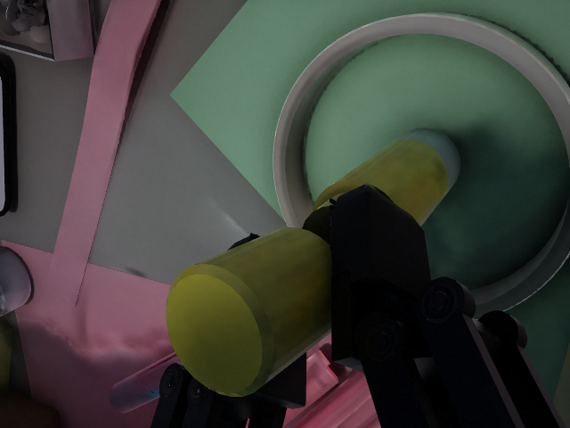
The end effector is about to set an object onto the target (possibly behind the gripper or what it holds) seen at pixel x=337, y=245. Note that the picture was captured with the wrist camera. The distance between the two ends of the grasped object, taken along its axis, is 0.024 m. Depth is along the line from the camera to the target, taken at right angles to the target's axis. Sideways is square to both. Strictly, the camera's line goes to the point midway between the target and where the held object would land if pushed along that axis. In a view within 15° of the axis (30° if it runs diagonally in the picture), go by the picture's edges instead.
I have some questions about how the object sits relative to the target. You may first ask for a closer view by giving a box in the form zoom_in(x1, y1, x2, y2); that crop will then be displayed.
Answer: zoom_in(170, 130, 430, 390)
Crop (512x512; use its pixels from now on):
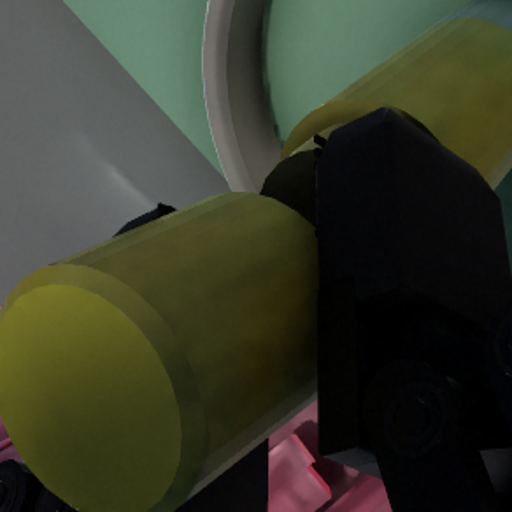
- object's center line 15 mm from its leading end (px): (154, 360)
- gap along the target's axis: 13.3 mm
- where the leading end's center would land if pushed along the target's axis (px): (310, 246)
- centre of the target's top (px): (330, 226)
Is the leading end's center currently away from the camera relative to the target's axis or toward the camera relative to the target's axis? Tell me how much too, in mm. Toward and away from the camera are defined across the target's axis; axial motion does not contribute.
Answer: away, 3.3 mm
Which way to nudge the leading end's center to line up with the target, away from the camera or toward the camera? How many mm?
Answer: toward, 3.3 mm
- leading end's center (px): (253, 302)
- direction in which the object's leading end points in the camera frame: [0.55, -0.22, 0.81]
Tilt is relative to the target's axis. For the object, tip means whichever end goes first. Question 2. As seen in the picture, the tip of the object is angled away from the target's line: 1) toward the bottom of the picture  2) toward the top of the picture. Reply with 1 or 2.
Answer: 1
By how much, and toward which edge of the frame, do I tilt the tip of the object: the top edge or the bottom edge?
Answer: 8° toward the top edge
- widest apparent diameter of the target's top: 165 px
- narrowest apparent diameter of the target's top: 138 px
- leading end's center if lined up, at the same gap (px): (273, 280)
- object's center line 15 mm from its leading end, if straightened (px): (171, 380)
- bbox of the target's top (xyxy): [256, 149, 409, 301]
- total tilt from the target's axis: 8°
